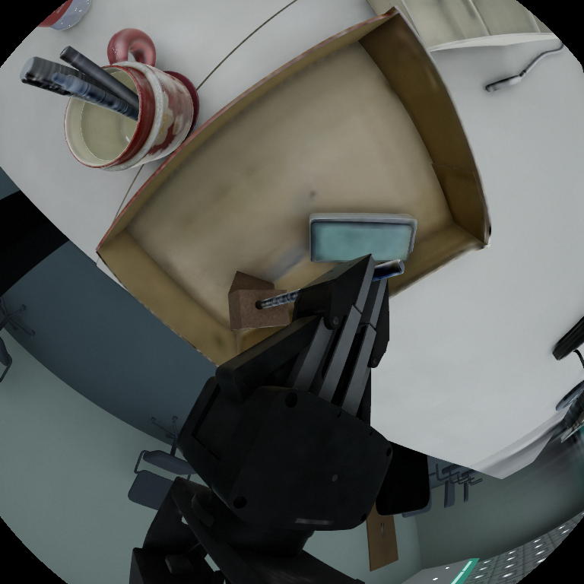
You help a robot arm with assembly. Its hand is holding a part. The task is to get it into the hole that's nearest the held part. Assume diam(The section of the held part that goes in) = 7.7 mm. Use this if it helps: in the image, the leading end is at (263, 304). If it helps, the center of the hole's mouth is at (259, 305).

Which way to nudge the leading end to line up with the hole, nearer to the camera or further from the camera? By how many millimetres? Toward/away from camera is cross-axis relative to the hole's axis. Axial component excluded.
nearer, 1.7 mm

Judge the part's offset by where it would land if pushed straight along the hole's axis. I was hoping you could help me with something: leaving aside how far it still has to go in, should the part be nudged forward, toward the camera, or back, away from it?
forward

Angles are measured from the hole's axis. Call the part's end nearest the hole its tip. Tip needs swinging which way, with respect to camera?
Away from the camera.

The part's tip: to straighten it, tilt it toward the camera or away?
Away, by 4°.

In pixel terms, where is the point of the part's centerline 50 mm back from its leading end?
(299, 294)

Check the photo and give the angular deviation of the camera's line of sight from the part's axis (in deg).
34 deg

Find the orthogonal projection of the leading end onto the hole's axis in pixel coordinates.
(262, 304)

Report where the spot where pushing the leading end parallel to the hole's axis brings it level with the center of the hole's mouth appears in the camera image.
(260, 305)

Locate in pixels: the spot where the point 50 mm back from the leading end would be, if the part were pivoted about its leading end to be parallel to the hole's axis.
(295, 295)

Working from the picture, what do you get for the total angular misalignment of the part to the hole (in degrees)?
4 deg
